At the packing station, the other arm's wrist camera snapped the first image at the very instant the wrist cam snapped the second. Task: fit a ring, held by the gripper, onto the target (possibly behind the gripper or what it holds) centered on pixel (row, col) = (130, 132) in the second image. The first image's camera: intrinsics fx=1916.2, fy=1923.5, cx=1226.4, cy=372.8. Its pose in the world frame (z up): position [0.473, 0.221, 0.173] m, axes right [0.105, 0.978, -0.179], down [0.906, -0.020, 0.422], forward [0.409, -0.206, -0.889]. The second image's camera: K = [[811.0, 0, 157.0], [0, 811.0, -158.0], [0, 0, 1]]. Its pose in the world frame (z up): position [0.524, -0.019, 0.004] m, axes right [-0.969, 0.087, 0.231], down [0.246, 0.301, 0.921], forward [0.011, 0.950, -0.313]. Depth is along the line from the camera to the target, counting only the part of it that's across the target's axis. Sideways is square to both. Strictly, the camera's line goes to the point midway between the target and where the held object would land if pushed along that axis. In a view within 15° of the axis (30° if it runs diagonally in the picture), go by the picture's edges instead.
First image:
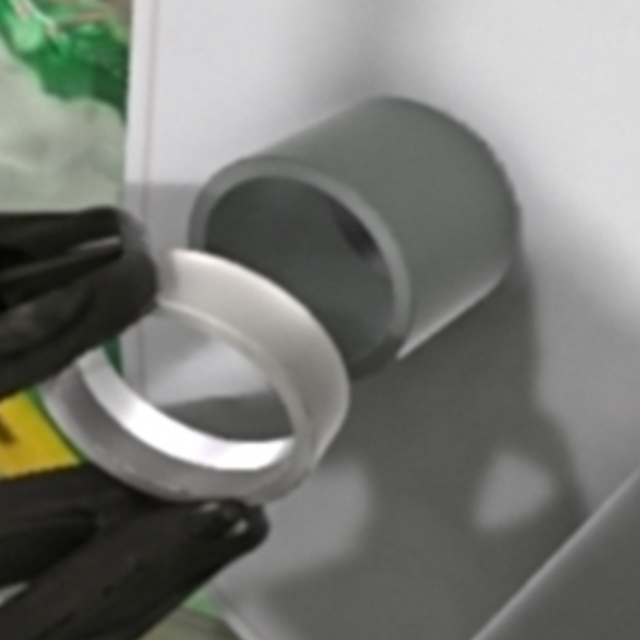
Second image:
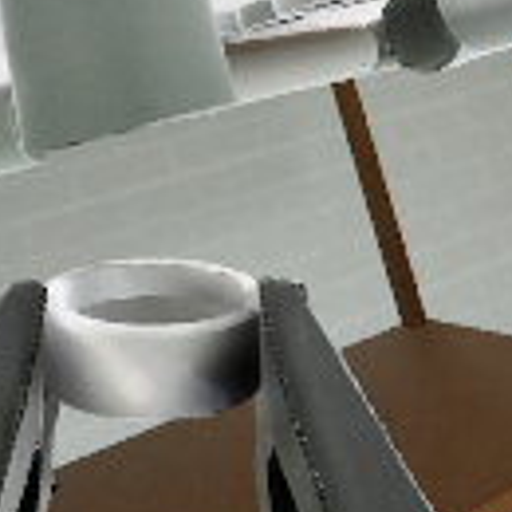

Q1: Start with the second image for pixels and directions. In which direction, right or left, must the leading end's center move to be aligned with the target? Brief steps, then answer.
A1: Leading end at (152, 290), target at (132, 130)
Gap along the axis ≈ 17.4 mm
Pushed straight on, it lands at (119, 133)
Its miss has a component of 12.9 px left
Scale that way ≈ 8.38 px/mm
Offset = 12.9 / 8.38 = 1.5 mm
=> right
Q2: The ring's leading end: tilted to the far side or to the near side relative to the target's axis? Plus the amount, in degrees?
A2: near side, 7 deg
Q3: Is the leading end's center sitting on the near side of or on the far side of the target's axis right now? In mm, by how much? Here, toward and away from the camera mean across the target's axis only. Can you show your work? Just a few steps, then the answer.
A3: The second image: leading end at (152, 290), target at (132, 130)
The first image: leading end at (214, 357), target at (298, 274)
Let g be the gap along the axis, d the offset away from the second image's camera, and s the offset to the right in the second image
s ≈ -1.5 mm
In the second image it looks 17.3 mm out along the axis: 1.0 g - 0.01 d = 17.3
In the first image it looks 10.9 mm out along the axis: 0.67 g - 0.63 d - 0.39 s = 10.9
Solving: g = 17.3 mm, d = 2.0 mm
=> far side, 2.0 mm
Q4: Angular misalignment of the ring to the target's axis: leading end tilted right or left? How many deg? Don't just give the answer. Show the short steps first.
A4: Leading end at (152, 290)
10 mm back along its center line: (152, 387)
If it were straight, that would be at (173, 388)
The difference has a component of 20.4 px left
At about 9.07 px/mm, that's 20.4 / 9.07 = 2.2 mm
Its rear end leans asin(2.2 / 10) = 13° that way, so its leading end points right
=> right, 13 deg
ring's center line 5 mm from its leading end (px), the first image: (189, 389)
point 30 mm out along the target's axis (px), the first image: (99, 396)
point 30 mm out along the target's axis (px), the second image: (194, 419)
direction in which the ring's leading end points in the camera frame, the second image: [0.00, -0.98, 0.22]
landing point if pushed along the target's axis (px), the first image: (320, 289)
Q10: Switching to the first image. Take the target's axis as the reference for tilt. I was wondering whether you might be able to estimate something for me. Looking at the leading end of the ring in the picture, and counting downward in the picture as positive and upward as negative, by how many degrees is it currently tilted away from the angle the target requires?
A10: -15°
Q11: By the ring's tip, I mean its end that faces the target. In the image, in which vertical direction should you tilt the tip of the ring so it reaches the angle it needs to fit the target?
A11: Down
